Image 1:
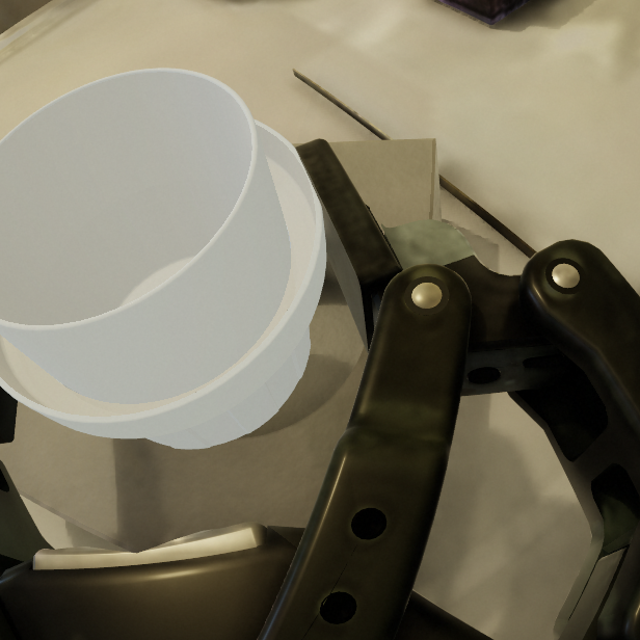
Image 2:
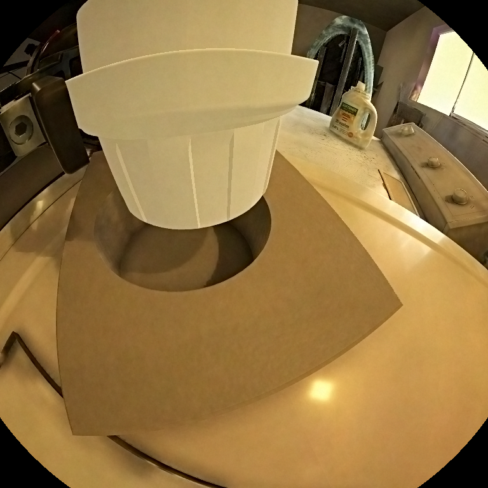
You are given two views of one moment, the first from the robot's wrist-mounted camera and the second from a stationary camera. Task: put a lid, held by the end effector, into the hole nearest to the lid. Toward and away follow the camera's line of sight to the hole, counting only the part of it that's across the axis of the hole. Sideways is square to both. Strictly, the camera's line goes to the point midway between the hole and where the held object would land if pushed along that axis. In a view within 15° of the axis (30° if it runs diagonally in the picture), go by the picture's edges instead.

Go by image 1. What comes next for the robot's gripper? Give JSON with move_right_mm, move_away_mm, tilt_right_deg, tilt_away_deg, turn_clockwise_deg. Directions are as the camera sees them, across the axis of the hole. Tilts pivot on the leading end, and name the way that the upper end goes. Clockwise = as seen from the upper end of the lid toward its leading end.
{"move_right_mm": 13.6, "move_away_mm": 0.8, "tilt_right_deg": -4, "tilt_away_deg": 4, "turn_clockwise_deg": 0}
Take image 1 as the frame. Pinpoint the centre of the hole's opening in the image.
(245, 317)
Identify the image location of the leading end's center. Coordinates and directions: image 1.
(199, 342)
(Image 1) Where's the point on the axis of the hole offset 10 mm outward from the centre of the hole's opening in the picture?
(232, 300)
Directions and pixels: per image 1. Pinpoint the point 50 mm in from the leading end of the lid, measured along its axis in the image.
(121, 227)
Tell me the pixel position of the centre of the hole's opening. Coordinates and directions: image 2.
(180, 206)
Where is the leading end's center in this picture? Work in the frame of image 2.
(194, 175)
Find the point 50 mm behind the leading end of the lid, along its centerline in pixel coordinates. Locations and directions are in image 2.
(186, 43)
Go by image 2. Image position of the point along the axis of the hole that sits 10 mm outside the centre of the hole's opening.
(179, 184)
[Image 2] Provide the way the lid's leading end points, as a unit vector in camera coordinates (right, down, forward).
[-0.07, 0.58, 0.81]
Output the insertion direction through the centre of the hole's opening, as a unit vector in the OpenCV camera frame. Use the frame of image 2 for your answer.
[-0.16, 0.62, 0.77]
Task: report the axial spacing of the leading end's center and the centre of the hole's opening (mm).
5 mm
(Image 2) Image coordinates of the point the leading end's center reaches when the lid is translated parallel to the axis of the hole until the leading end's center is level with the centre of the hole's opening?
(194, 186)
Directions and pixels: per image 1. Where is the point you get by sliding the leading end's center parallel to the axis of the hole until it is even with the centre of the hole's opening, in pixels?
(207, 351)
